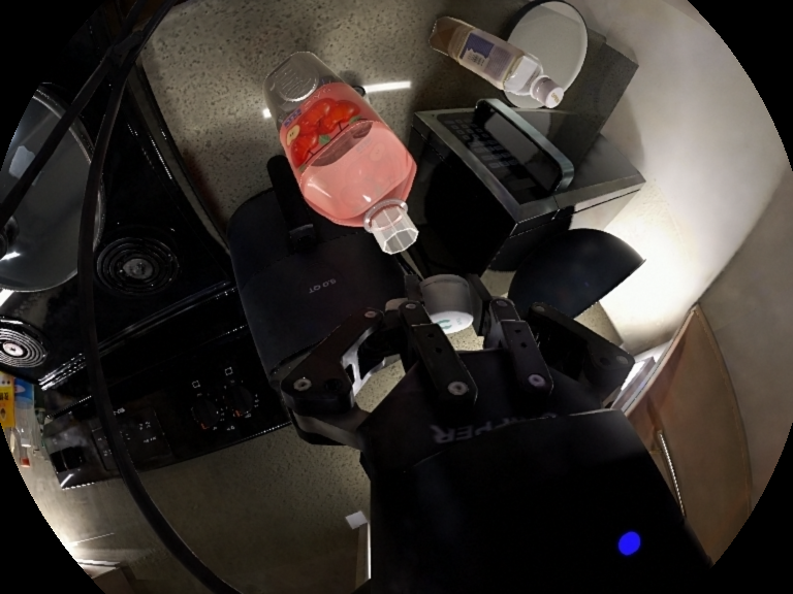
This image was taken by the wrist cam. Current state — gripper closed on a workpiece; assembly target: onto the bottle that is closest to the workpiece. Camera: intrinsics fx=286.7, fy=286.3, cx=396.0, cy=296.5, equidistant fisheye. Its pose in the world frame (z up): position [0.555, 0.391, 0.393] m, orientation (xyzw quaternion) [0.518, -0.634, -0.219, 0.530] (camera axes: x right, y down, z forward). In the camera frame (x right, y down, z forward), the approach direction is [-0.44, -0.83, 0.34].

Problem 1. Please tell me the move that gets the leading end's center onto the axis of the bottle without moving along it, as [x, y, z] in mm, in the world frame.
[-1.7, 6.7, 0.0]
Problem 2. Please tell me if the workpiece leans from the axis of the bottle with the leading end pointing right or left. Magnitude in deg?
20° right
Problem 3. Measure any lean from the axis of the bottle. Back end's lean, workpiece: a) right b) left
b
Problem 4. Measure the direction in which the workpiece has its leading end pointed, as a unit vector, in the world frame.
[-0.10, -0.42, -0.90]
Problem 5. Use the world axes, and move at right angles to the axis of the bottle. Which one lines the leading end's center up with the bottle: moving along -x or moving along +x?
-x
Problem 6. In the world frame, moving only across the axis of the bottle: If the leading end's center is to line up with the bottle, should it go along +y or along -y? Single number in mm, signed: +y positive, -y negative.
6.7
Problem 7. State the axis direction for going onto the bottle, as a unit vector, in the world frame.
[0.00, 0.00, -1.00]
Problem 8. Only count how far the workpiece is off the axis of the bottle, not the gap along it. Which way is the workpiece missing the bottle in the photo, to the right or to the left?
It's missing it to the right.
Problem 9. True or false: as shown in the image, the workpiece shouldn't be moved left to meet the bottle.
False
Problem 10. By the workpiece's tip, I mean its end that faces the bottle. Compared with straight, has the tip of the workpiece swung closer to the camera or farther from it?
farther
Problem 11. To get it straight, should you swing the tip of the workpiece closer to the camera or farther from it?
closer
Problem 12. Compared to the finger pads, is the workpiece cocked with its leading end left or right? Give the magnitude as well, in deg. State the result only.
0°
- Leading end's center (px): (442, 288)
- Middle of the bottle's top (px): (400, 241)
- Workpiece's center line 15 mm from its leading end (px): (445, 311)
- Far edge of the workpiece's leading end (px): (446, 301)
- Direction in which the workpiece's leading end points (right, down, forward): [-0.04, -0.86, 0.51]
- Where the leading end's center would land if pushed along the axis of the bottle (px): (410, 236)
